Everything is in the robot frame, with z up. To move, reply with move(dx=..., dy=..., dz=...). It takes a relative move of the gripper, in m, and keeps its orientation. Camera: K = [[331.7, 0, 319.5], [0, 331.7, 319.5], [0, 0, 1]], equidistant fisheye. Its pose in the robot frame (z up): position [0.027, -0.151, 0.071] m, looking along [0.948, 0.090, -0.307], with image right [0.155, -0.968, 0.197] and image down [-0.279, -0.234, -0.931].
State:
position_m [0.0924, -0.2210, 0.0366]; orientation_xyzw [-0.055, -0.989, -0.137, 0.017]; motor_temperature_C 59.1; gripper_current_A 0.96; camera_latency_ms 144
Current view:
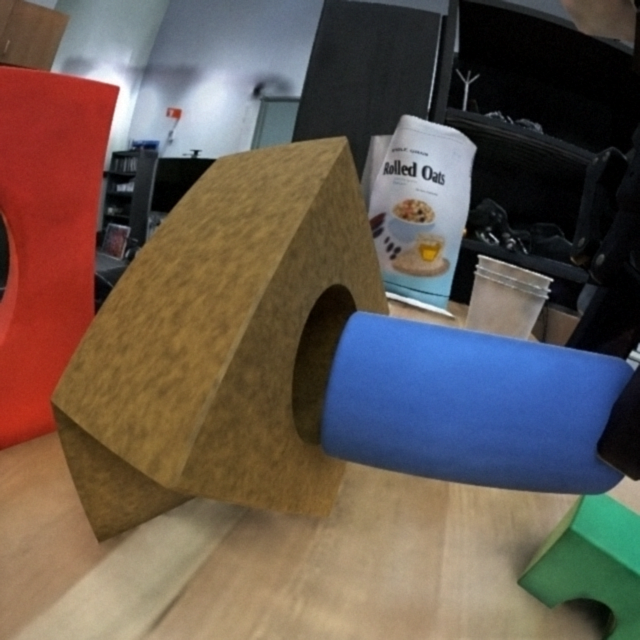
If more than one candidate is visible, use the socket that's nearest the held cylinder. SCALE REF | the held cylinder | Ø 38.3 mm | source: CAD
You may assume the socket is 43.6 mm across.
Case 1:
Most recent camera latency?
144 ms
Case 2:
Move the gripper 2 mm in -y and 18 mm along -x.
move(dx=-0.0180, dy=-0.0020, dz=0.0000)
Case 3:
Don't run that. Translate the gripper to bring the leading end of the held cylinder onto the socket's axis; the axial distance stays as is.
move(dx=0.0021, dy=0.0001, dz=0.0034)
